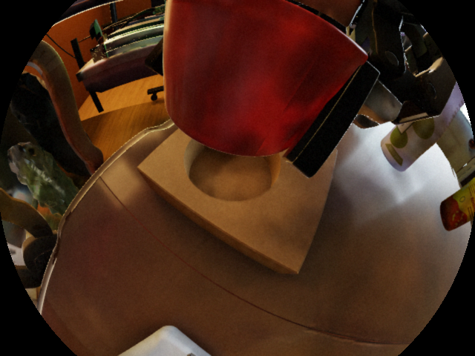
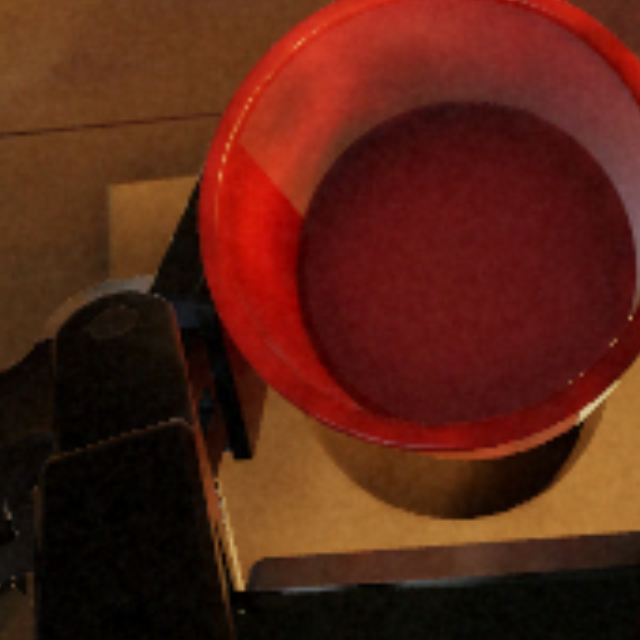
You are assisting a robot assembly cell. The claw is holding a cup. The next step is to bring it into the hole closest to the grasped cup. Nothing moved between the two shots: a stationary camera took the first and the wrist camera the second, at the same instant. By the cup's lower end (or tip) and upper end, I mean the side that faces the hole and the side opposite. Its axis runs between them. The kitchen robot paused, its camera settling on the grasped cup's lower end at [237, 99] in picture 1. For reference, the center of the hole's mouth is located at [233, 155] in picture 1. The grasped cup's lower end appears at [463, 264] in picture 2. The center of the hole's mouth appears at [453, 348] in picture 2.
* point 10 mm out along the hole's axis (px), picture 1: [234, 142]
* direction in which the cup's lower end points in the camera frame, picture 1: [-0.26, 0.44, 0.86]
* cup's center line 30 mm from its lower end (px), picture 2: [442, 203]
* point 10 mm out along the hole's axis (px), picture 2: [458, 334]
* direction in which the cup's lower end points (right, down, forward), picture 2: [0.12, 0.39, 0.91]
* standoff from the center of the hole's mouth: 36.3 mm
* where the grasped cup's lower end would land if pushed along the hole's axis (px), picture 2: [444, 327]
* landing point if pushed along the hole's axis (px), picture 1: [230, 160]

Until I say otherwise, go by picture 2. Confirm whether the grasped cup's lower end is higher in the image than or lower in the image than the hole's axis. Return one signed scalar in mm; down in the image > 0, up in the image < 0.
-3.4

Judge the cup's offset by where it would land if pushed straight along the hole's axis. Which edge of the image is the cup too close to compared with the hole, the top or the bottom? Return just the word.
top

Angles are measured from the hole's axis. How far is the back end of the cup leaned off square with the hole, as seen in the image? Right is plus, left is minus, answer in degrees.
-10°

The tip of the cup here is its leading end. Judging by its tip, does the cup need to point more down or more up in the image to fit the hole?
down

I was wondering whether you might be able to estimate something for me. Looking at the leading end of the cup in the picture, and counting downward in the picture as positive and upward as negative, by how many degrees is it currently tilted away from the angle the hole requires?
-4°

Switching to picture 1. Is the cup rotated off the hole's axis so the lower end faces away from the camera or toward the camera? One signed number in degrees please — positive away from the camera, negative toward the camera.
3

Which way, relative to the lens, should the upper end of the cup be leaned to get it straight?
Away from the lens

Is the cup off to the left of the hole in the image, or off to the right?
It's off to the left.

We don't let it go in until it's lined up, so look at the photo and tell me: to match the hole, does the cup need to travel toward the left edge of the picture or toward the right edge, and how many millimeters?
Toward the right edge, 0.9 mm
